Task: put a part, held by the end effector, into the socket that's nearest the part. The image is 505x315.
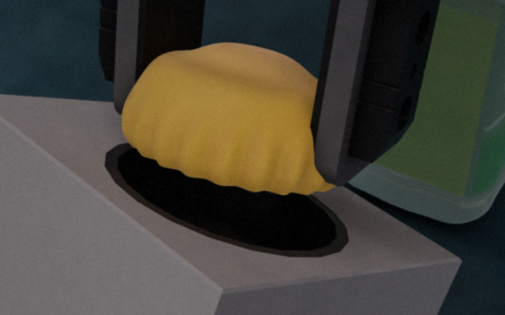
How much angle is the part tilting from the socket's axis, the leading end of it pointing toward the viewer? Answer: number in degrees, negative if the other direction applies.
3
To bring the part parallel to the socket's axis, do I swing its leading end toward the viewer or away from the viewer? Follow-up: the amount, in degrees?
away, 3°
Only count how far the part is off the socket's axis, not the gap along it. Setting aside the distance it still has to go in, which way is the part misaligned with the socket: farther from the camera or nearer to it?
Nearer
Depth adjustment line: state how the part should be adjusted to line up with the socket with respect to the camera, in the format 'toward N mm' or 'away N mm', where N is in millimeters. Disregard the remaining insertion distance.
away 1.4 mm
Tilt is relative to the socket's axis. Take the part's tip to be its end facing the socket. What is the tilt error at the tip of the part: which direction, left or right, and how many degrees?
Right, 7°
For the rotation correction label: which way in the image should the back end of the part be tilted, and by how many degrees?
Right, 7°
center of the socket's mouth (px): (228, 194)
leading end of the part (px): (232, 160)
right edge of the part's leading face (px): (339, 185)
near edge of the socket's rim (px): (215, 234)
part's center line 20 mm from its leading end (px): (253, 63)
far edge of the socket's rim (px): (239, 163)
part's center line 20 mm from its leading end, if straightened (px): (265, 68)
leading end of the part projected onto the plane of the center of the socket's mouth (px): (220, 194)
